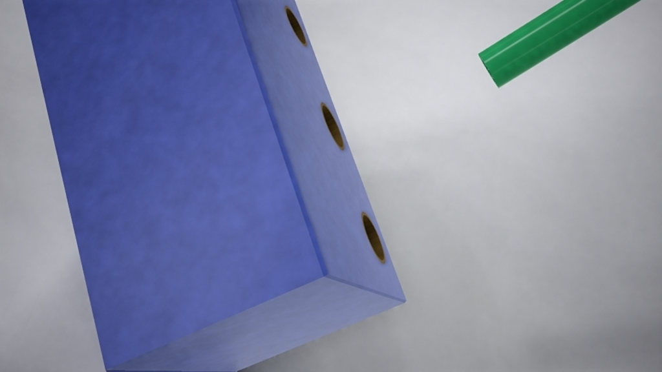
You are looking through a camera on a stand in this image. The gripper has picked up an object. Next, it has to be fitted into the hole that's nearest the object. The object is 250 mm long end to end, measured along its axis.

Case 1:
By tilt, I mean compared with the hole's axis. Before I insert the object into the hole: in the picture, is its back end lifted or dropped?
Lifted

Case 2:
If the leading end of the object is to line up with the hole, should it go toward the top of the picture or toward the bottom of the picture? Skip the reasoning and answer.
up

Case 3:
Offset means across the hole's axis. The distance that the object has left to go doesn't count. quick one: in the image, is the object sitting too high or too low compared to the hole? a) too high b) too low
b

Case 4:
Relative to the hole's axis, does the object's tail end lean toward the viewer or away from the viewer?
away

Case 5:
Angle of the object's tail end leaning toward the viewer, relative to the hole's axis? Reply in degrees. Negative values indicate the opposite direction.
-2

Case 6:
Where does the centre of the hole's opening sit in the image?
(332, 126)

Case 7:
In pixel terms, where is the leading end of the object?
(488, 71)

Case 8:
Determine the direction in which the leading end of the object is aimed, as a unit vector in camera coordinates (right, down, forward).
[-0.84, 0.50, 0.21]

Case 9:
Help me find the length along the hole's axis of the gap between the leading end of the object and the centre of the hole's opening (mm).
35

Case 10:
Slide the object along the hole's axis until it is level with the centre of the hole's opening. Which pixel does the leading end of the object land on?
(340, 140)
